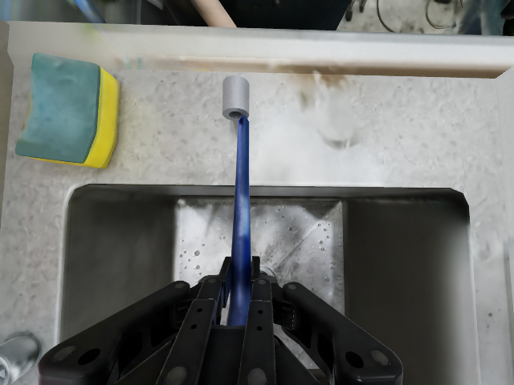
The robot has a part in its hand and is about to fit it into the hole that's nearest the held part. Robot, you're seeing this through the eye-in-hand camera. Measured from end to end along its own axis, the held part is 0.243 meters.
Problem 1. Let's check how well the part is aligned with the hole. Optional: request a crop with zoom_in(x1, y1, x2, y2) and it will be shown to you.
zoom_in(190, 90, 290, 190)
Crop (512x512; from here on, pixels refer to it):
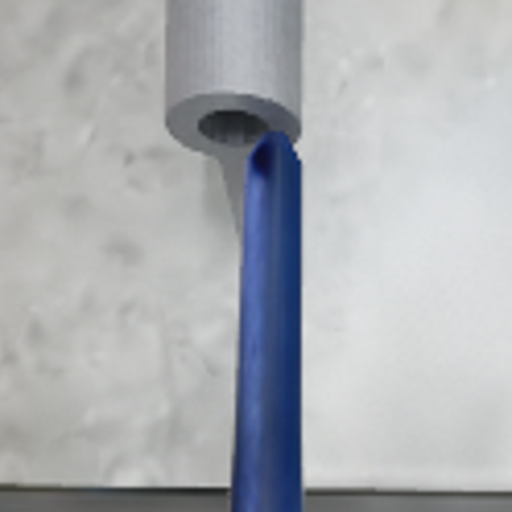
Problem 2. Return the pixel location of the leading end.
[274, 138]
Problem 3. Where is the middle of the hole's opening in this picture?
[234, 128]
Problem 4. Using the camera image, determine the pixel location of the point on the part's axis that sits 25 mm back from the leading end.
[271, 282]
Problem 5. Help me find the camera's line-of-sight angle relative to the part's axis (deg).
64
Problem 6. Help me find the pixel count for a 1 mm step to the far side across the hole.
2.9
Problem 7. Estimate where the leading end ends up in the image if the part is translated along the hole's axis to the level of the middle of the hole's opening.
[274, 128]
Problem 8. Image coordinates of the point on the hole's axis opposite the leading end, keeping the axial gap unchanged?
[233, 138]
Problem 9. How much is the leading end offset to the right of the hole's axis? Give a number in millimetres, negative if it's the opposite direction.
7
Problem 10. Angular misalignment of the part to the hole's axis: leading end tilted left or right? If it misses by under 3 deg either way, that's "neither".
neither
